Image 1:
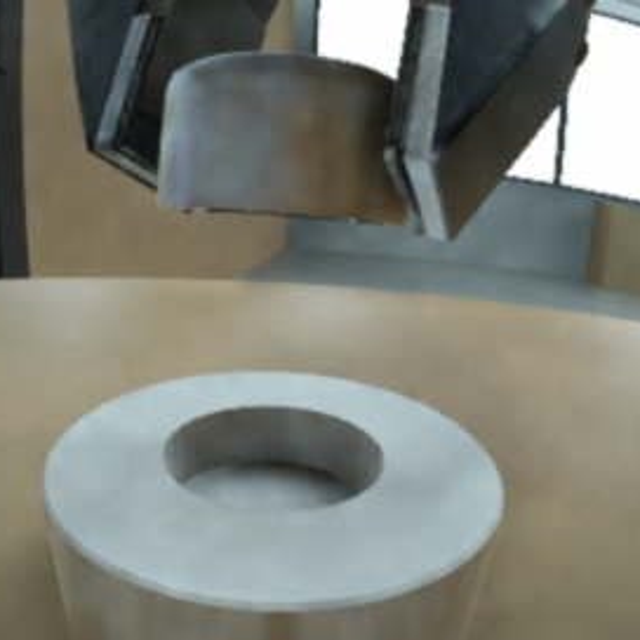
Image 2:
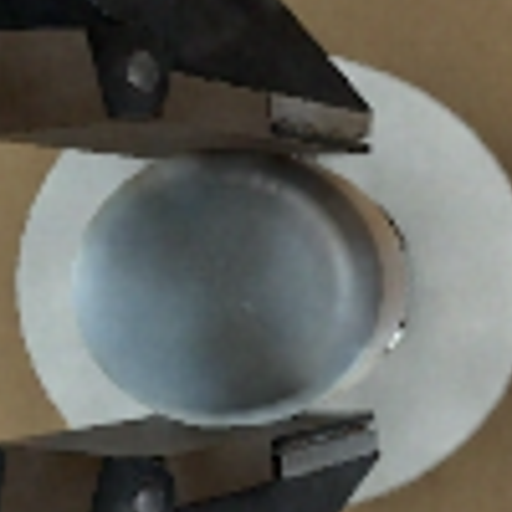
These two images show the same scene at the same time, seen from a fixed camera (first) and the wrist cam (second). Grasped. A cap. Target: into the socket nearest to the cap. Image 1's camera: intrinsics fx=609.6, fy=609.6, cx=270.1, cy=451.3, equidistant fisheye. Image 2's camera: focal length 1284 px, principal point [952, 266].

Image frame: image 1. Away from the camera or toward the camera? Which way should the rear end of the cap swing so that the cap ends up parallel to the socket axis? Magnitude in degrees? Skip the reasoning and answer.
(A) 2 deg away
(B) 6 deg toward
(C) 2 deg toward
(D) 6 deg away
B

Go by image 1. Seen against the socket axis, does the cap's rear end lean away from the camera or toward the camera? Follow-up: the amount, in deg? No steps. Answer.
Away, 6 deg

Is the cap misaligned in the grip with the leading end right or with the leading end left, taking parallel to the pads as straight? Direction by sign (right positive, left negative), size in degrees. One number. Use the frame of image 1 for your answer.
+1
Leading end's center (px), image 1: [281, 214]
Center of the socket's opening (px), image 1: [273, 450]
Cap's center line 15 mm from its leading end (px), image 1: [290, 103]
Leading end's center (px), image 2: [267, 284]
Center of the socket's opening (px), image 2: [293, 283]
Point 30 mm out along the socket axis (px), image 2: [265, 286]
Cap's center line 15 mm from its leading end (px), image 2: [233, 286]
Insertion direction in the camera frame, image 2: [-0.36, 0.00, 0.93]
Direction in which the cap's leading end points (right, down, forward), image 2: [-0.25, 0.00, 0.97]
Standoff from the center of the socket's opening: 34.9 mm
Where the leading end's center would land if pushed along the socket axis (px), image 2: [299, 281]
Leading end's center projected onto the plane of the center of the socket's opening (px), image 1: [272, 452]
